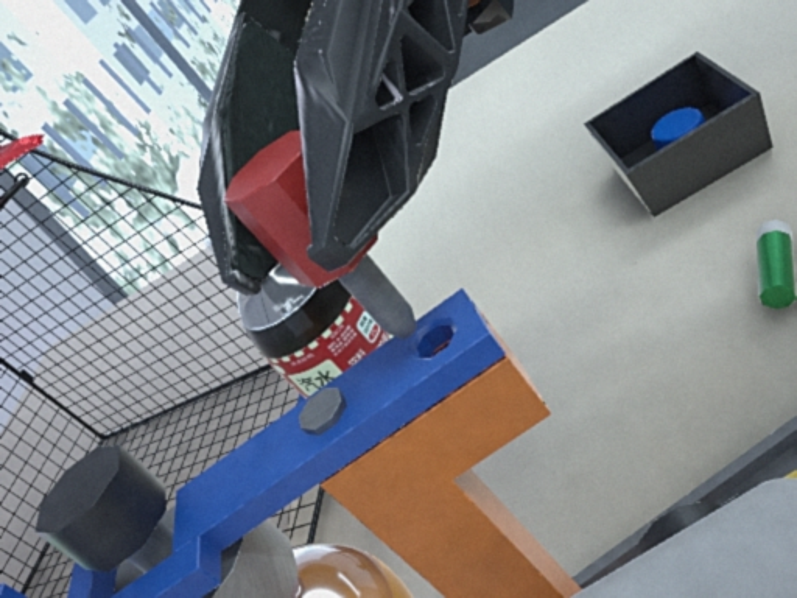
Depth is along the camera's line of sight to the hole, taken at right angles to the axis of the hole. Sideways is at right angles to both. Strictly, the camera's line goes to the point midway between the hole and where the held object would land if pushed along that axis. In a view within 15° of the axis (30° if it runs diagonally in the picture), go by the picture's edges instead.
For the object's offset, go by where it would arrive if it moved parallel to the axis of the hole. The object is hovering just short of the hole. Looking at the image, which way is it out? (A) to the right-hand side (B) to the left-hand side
B

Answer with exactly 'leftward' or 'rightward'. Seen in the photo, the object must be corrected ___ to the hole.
rightward
